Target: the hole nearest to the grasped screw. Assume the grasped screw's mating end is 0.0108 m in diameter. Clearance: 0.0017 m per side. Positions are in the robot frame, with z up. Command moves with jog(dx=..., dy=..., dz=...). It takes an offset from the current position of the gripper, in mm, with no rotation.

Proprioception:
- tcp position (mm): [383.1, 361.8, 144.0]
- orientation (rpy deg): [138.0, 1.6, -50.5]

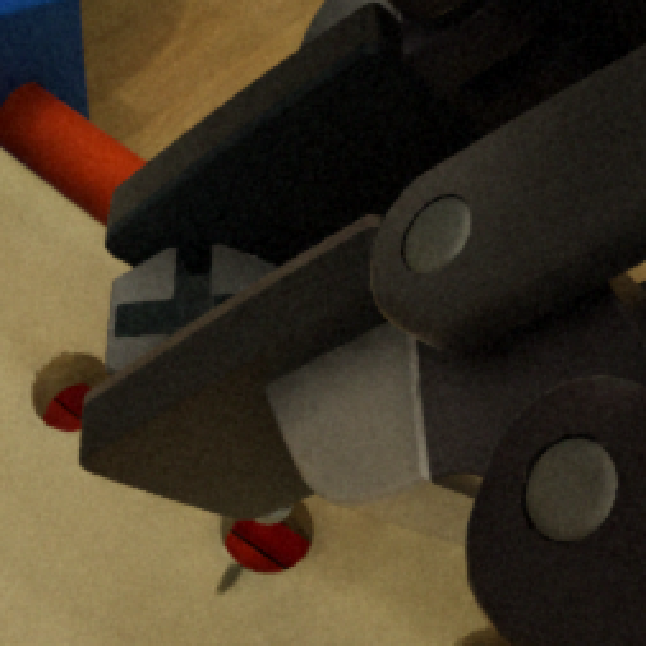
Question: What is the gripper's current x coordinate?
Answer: 383.1

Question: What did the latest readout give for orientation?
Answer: [138.0, 1.6, -50.5]
